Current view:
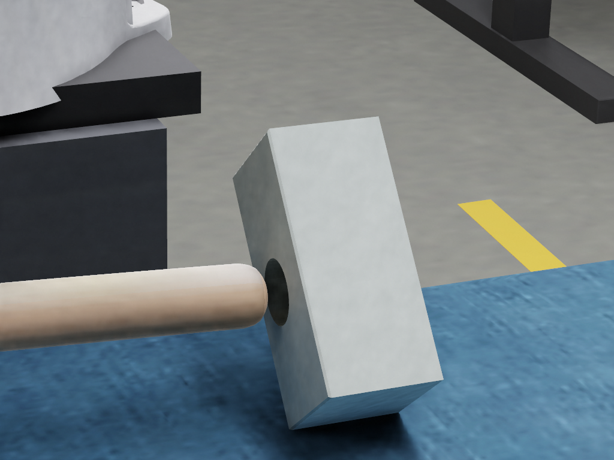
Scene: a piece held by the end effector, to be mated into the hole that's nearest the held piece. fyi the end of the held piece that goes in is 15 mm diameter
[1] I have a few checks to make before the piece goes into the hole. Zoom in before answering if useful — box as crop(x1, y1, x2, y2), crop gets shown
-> crop(0, 110, 340, 450)
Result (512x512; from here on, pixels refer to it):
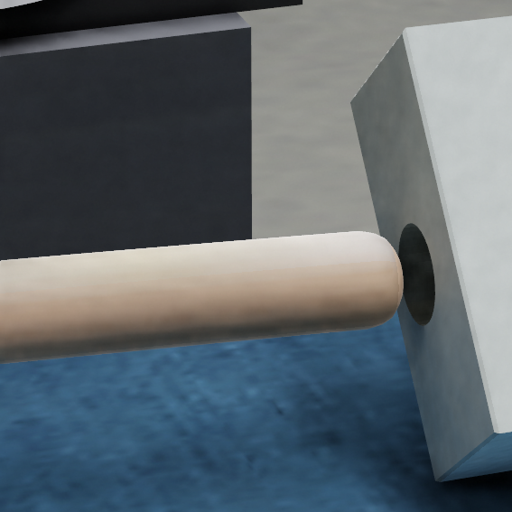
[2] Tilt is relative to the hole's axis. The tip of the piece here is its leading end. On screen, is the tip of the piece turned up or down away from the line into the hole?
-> down
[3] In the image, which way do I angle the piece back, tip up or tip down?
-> Tip up
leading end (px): (394, 277)
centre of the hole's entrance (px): (416, 274)
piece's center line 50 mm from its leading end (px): (69, 307)
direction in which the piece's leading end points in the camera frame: [0.93, -0.08, 0.35]
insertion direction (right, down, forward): [0.93, -0.12, 0.34]
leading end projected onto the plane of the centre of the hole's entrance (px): (416, 274)
